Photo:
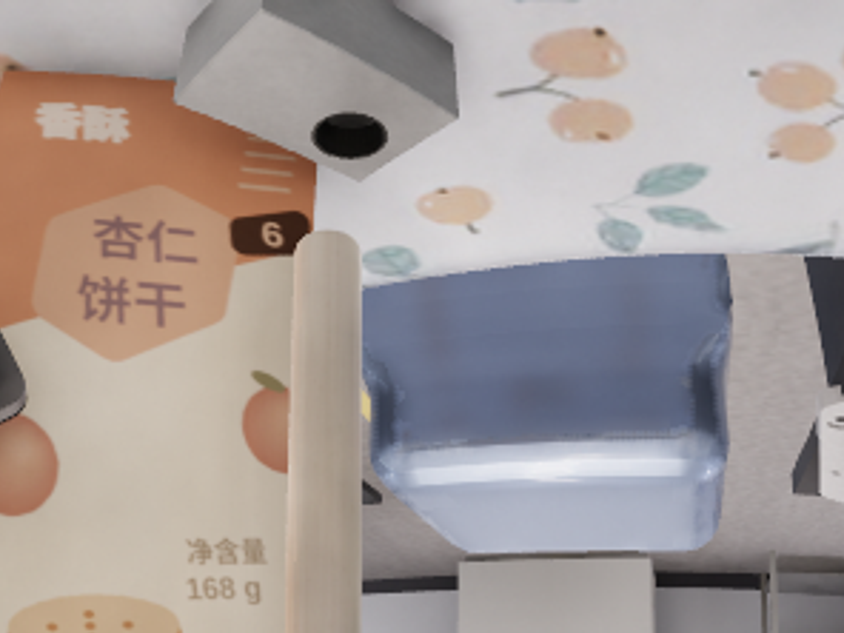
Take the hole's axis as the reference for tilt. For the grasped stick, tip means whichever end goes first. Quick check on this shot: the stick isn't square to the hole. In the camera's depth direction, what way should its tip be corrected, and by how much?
Toward the camera, 6°
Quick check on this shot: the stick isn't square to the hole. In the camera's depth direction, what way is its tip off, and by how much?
Away from the camera, 6°
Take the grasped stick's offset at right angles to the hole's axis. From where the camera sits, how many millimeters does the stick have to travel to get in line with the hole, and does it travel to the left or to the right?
4.3 mm, to the right
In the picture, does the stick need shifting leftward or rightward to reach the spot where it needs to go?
It needs shifting rightward.
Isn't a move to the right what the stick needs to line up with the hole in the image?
Yes
